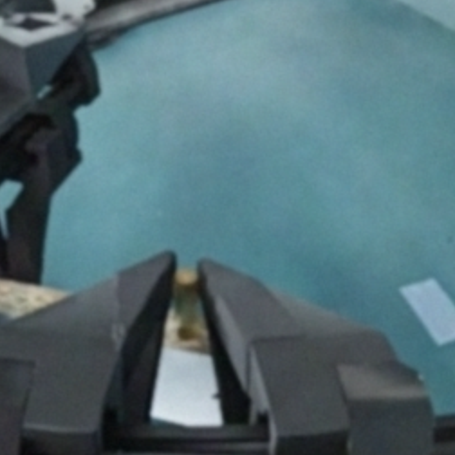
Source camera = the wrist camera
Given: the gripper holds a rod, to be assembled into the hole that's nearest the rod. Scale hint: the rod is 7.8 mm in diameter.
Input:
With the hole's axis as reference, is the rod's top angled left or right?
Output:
right
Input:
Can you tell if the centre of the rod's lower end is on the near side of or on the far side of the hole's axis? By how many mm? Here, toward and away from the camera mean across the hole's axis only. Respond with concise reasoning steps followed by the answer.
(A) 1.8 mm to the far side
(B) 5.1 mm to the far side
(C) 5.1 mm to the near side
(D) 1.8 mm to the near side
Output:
Leading end at (185, 319), hole at (188, 332)
Gap along the axis ≈ 4.2 mm
Pushed straight in, it lands at (188, 327)
Its miss has a component of 4.1 px to the far side
Scale that way ≈ 2.32 px/mm
Offset = 4.1 / 2.32 = 1.8 mm
So: A
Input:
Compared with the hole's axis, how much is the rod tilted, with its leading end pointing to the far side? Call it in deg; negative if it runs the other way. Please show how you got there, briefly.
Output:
If it were straight, the rod would be seen about 43° from end-on
It's seen about 30° from end-on
Its top leans 43 - 30 = 13° to the near side, so its leading end points to the far side
So: 13
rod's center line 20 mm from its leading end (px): (186, 284)
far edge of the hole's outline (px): (185, 323)
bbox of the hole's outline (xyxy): [176, 322, 200, 341]
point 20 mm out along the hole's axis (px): (173, 290)
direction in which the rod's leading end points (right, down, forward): [0.03, 0.63, 0.78]
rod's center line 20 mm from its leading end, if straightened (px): (169, 276)
